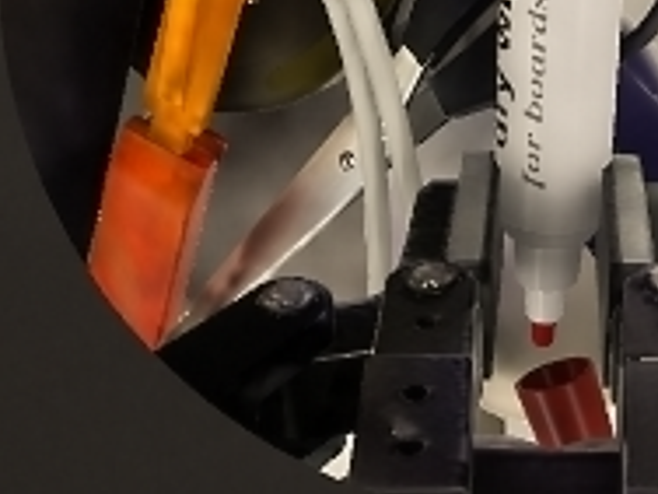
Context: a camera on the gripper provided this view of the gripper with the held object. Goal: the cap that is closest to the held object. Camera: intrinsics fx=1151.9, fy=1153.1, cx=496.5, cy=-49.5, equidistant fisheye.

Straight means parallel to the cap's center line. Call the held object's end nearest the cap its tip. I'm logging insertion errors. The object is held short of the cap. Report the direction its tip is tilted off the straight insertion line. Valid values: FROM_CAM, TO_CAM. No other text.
FROM_CAM

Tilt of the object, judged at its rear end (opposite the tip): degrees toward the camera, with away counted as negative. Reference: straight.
18°

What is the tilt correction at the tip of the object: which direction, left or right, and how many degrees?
Right, 18°
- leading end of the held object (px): (542, 344)
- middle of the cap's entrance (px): (554, 373)
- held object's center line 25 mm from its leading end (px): (549, 218)
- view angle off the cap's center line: 72 deg
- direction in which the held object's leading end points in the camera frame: [-0.03, 0.97, 0.23]
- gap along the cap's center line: 6.5 mm
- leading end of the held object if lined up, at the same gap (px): (542, 341)
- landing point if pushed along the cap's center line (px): (553, 377)
